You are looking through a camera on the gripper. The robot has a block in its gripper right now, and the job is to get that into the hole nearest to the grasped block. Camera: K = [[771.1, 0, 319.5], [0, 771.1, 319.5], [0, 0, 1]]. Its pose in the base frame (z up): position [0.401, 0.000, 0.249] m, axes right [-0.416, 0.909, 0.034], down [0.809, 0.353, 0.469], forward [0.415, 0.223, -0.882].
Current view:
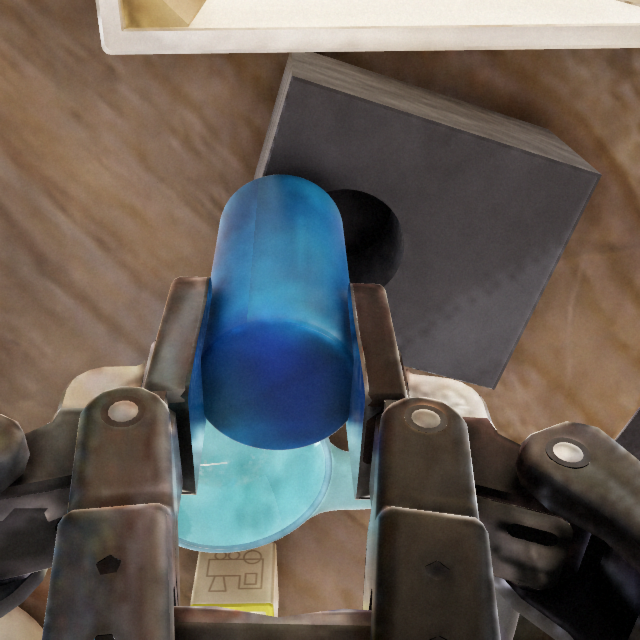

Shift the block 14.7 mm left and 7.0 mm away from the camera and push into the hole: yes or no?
No. That move goes the wrong way. Tilt the block's back end 6° toward the camera, pivoting on its leading end. Shift the block 14.7 mm right and 7.0 mm away from the camera. Then push it straight in.
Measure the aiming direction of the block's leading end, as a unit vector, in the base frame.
[-0.10, -0.04, -0.99]
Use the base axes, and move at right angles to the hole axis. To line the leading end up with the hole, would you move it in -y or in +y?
+y
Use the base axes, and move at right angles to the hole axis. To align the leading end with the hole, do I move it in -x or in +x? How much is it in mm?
-x, 0.7 mm
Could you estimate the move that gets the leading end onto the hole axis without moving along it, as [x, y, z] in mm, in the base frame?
[-0.7, 16.2, 0.0]
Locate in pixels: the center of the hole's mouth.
(343, 247)
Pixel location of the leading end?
(281, 230)
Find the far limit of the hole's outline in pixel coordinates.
(346, 302)
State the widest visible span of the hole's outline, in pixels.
122 px
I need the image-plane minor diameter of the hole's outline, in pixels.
112 px
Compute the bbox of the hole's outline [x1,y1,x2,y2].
[282, 189, 403, 301]
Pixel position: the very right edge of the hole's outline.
(404, 243)
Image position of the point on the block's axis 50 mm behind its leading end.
(278, 356)
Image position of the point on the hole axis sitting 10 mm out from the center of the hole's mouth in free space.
(346, 264)
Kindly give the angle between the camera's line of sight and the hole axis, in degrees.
23°
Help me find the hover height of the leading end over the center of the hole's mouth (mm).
3.5 mm
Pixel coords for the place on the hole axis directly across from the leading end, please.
(344, 253)
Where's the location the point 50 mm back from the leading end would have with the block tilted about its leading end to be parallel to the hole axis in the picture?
(278, 332)
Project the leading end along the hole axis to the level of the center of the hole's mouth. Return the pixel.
(281, 225)
